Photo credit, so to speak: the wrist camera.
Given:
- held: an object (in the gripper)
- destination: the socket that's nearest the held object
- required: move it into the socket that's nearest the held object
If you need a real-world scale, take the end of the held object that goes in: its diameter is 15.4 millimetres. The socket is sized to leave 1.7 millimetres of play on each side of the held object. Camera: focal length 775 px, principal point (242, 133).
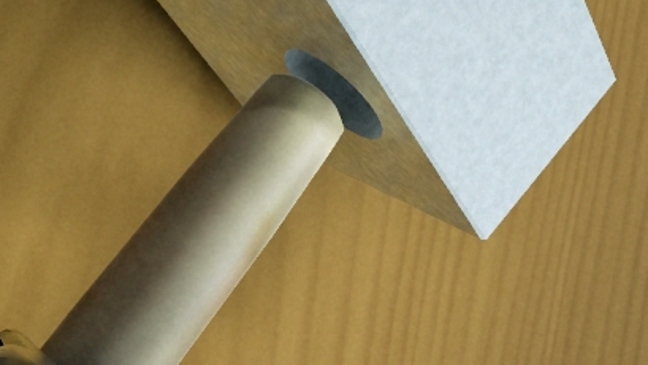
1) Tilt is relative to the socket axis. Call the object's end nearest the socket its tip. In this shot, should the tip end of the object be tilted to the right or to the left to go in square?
It should be tilted to the right.
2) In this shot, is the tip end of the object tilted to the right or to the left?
It's tilted to the left.
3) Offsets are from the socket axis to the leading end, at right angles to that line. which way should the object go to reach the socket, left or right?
right
